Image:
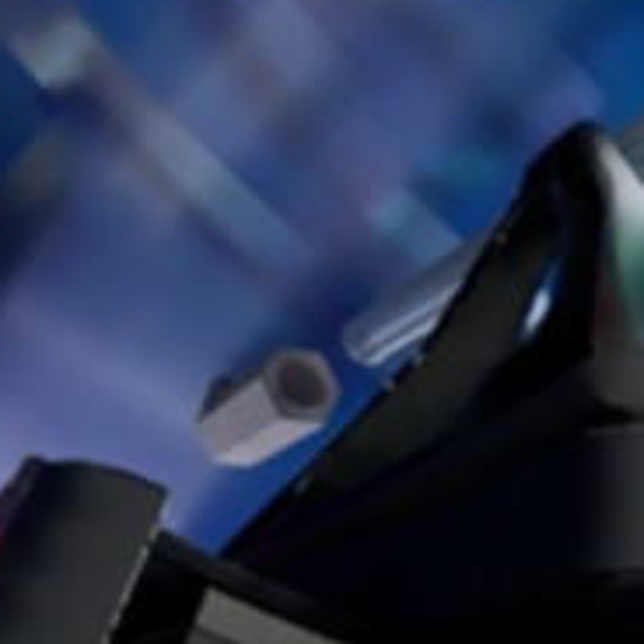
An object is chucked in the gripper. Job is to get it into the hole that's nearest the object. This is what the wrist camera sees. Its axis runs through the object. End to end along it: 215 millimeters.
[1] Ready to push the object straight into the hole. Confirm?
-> Not yet. Tilt the object's back end 2 deg to the far side, pivoting on its leading end. Move the object 5 mm to the near side. Then guide it straight in.
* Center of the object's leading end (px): (360, 345)
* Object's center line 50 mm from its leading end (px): (504, 249)
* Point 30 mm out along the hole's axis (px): (365, 339)
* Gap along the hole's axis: 21 mm
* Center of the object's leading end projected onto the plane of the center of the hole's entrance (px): (315, 376)
